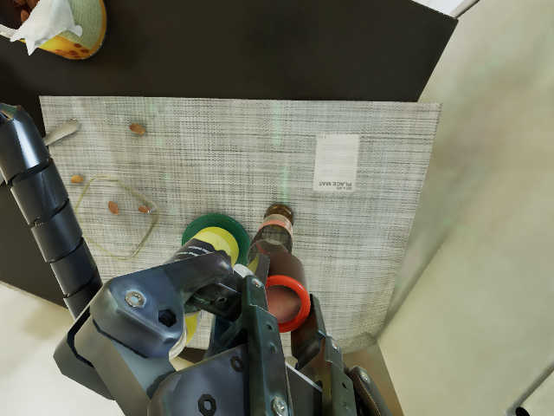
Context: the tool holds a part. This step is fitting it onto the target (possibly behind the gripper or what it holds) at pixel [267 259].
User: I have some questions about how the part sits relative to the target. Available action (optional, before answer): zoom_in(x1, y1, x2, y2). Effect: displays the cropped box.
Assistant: zoom_in(220, 200, 330, 310)
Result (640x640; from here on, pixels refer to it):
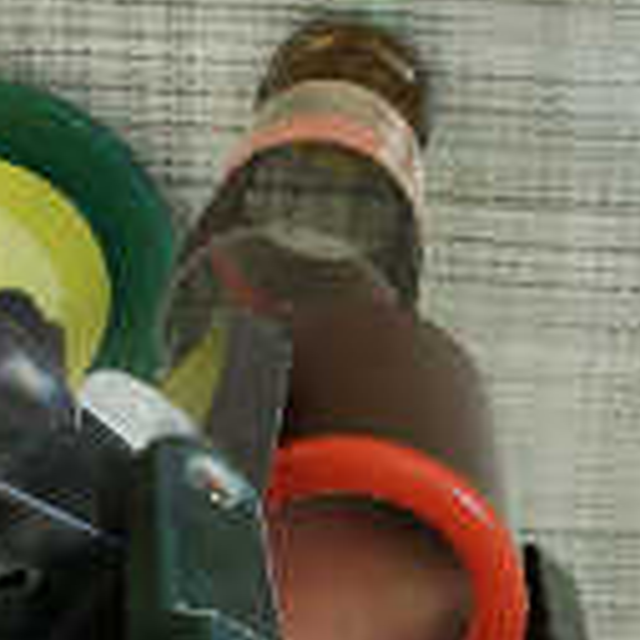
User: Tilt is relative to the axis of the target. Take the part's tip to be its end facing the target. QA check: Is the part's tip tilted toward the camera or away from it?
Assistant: The tip is tilted 2° away from the camera.
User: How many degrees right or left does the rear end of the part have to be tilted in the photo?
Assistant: 3° left.
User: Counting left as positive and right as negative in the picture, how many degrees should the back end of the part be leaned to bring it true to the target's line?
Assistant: 3°
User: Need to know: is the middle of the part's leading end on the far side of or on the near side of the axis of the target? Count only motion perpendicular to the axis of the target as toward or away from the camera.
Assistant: Far side
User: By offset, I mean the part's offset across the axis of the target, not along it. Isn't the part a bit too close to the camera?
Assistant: No
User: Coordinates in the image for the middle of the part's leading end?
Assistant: (344, 440)
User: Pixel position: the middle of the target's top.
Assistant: (279, 343)
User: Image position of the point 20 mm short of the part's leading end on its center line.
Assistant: (336, 525)
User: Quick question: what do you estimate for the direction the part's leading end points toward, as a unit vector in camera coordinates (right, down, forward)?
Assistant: [0.05, -0.22, 0.97]
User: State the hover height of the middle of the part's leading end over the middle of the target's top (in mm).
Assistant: 6.5
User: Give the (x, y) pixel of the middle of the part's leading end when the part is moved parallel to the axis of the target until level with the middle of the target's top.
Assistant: (349, 414)
